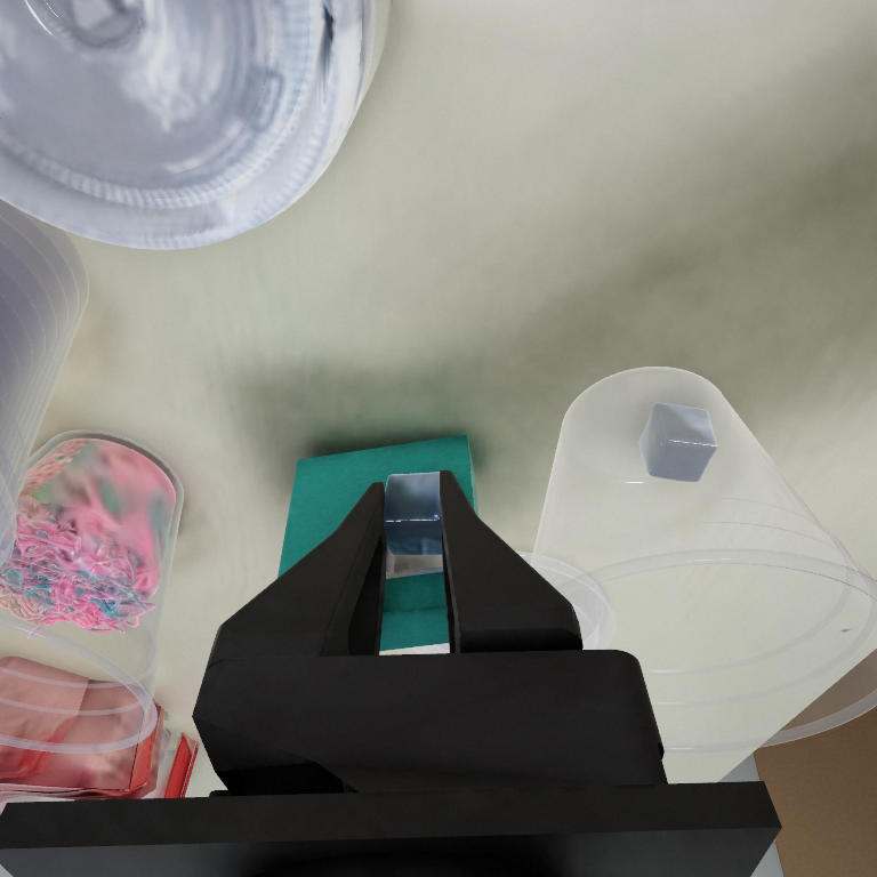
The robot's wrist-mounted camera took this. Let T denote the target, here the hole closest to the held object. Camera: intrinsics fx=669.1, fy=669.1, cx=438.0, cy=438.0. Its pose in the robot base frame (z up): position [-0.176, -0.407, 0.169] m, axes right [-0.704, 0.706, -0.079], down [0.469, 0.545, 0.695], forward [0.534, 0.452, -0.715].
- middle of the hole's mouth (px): [419, 541]
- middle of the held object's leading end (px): [423, 531]
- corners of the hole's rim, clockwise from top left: [386, 519], [452, 510], [455, 564], [384, 573]
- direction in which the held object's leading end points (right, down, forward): [0.16, 0.65, 0.74]
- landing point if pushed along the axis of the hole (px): [427, 544]
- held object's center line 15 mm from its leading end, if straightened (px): [414, 497]

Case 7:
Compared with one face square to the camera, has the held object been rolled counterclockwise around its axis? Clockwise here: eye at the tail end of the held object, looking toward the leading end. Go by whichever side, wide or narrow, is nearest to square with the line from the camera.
no

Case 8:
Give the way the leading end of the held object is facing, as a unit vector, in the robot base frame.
[0.59, 0.81, -0.09]

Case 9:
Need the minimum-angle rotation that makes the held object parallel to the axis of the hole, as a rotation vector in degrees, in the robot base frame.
[4, -3, 1]

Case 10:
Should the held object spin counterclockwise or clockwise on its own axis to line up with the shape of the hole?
counterclockwise

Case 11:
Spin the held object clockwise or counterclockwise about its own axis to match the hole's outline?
counterclockwise

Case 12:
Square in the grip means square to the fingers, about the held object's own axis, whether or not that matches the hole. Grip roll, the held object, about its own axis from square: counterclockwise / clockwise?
clockwise

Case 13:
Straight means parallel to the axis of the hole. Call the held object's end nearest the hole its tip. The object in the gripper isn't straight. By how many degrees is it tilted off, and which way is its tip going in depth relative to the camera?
5°, tip away from the camera

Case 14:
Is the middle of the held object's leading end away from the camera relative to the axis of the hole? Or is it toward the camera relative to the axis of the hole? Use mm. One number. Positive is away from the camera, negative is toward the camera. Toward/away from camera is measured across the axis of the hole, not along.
-2.0
